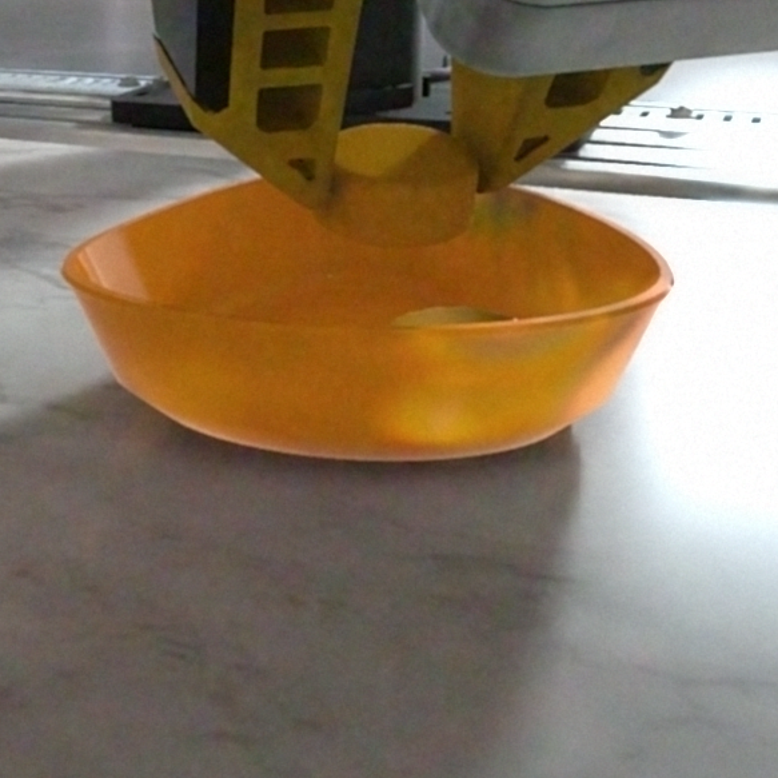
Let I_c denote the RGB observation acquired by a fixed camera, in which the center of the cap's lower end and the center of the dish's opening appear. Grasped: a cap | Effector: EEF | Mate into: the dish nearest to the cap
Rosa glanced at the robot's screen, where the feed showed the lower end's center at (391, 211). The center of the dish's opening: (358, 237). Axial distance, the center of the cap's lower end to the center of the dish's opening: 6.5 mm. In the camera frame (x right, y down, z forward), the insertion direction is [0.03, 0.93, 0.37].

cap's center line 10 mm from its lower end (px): (395, 162)
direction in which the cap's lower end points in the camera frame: [0.02, 0.85, 0.53]

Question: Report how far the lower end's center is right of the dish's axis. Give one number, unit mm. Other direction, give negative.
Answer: 6.1

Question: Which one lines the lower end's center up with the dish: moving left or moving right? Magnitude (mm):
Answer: left, 6.1 mm

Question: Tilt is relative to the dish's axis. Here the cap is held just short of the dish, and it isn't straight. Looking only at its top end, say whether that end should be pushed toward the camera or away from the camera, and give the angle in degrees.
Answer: Away from the camera, 10°

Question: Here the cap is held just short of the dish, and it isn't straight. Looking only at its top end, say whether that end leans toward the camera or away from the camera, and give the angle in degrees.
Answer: Toward the camera, 10°

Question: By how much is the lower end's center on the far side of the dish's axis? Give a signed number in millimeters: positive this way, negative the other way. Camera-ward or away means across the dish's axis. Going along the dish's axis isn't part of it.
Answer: -4.2

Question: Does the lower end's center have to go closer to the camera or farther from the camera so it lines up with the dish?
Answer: farther

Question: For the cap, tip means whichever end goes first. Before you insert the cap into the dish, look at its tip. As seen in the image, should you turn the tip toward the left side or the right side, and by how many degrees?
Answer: The right side, 2 degrees

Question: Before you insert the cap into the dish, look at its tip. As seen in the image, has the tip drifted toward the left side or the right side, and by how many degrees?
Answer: The left side, 2 degrees
